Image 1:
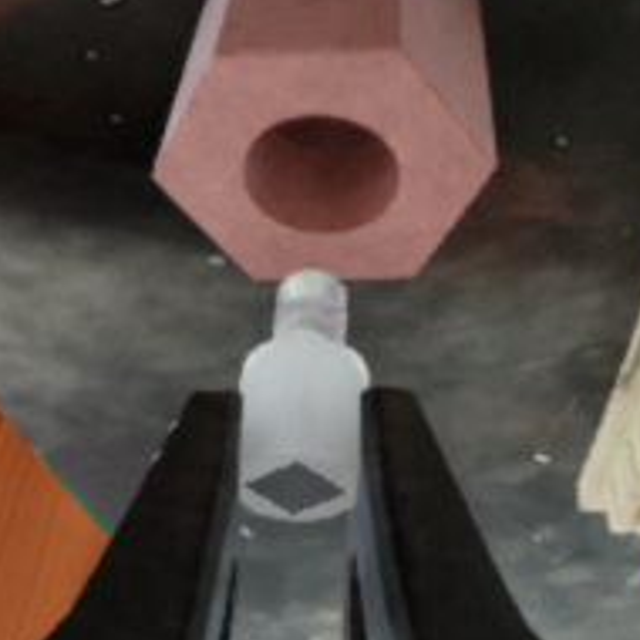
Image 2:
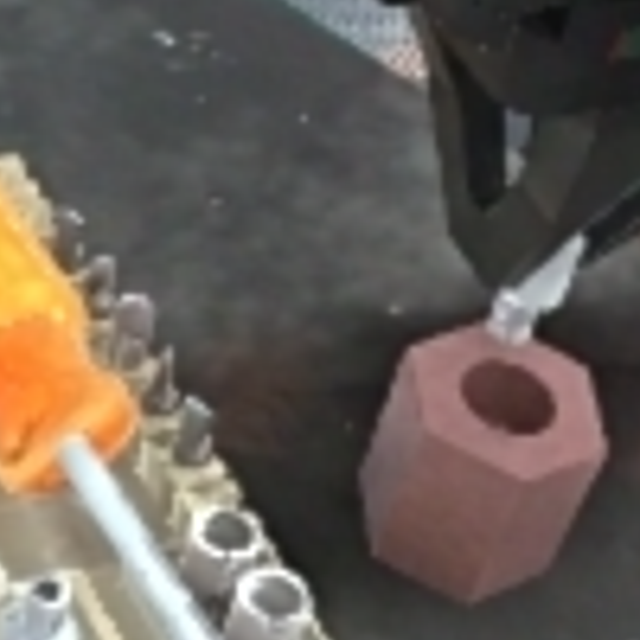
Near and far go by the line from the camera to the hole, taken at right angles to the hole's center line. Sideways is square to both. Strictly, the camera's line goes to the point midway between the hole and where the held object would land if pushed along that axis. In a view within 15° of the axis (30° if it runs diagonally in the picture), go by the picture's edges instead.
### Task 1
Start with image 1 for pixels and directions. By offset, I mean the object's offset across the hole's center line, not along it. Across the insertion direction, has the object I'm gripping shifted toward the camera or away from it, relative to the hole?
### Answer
It has shifted away from the camera.
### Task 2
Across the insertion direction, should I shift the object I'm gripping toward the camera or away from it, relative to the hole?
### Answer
I should shift it toward the camera.
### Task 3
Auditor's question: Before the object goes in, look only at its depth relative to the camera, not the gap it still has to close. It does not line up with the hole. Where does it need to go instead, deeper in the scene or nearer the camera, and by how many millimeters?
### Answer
Nearer the camera, 6.0 mm
